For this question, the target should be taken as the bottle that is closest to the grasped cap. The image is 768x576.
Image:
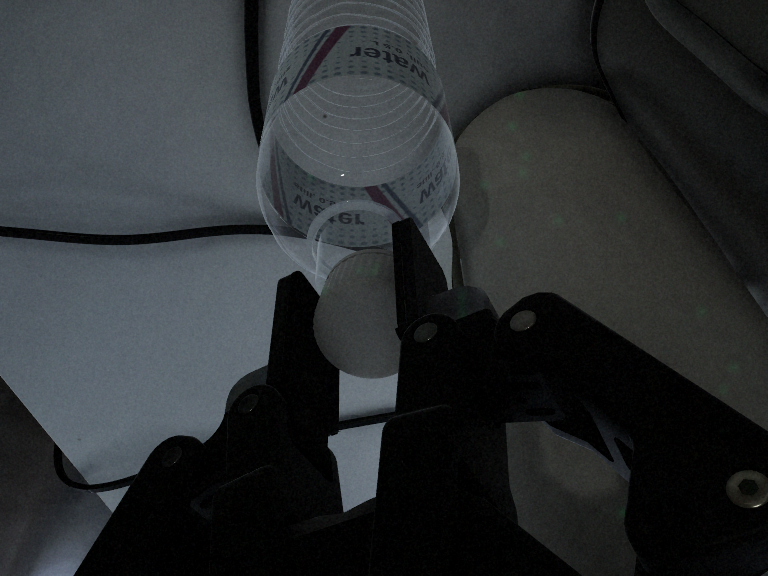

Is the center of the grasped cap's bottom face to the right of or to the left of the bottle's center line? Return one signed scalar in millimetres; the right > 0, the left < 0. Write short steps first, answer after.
Leading end at (376, 298), bottle at (357, 283)
Gap along the axis ≈ 5.9 mm
Pushed straight on, it lands at (375, 283)
Its miss has a component of 18.3 px to the right
Scale that way ≈ 3.82 px/mm
Offset = 18.3 / 3.82 = 4.8 mm
Answer: 4.8
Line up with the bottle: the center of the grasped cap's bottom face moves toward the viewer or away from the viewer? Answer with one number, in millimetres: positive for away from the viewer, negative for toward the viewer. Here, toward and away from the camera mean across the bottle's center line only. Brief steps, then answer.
Leading end at (376, 298), bottle at (357, 283)
Gap along the axis ≈ 5.9 mm
Pushed straight on, it lands at (375, 283)
Its miss has a component of 0.5 px away from the viewer
Scale that way ≈ 2.91 px/mm
Offset = 0.5 / 2.91 = 0.2 mm
Answer: -0.2
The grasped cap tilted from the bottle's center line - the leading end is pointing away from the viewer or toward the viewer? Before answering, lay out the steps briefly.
Leading end at (376, 298)
10 mm back along its center line: (372, 316)
If it were straight, that would be at (377, 325)
The difference has a component of 8.4 px toward the viewer
At about 2.98 px/mm, that's 8.4 / 2.98 = 2.8 mm
Its tail end leans asin(2.8 / 10) = 16° that way, so its leading end points away from the viewer
Answer: away
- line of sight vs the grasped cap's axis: 26°
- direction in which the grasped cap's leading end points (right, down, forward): [0.09, -0.41, 0.91]
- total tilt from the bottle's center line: 18°
